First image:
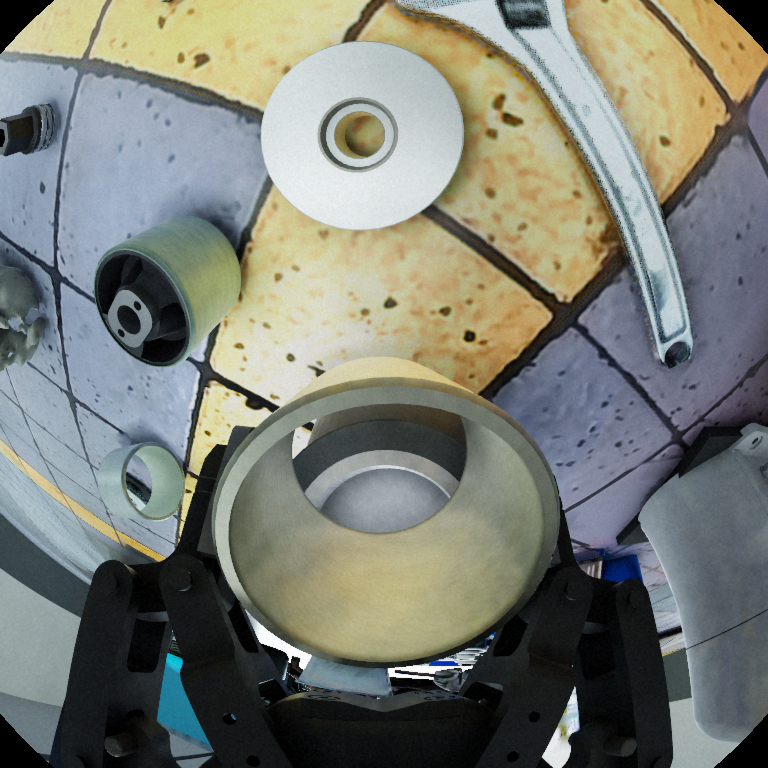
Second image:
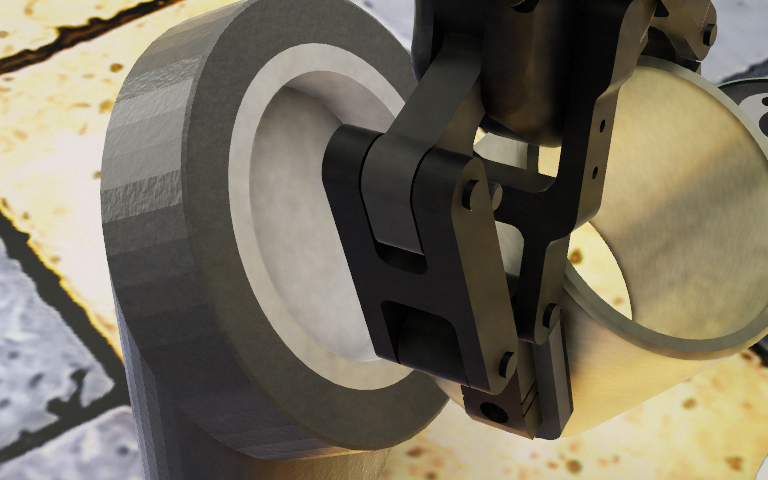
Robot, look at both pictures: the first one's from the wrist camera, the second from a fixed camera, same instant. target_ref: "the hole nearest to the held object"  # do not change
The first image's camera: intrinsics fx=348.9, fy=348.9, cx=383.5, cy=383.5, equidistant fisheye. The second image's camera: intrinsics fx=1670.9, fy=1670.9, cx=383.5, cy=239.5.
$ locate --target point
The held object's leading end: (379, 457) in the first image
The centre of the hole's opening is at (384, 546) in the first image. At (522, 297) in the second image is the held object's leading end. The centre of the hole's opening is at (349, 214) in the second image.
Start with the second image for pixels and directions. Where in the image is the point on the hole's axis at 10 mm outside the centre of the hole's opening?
(382, 206)
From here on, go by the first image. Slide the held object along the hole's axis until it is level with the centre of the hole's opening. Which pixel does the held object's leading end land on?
(387, 464)
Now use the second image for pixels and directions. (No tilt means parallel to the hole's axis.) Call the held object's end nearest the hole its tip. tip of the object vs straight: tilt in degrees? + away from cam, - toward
+23°
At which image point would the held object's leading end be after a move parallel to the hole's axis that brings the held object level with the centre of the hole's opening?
(424, 316)
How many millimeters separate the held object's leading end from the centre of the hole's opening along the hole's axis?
28.7 mm
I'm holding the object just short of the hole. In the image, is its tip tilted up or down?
Down
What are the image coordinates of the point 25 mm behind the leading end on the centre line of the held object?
(577, 260)
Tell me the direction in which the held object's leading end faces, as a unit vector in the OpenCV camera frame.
[-0.42, 0.37, 0.83]
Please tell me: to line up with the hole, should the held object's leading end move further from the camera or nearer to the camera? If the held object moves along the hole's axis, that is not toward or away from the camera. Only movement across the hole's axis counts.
Nearer
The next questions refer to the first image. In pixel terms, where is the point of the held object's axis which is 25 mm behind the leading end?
(382, 487)
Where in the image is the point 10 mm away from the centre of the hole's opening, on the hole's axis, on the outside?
(381, 550)
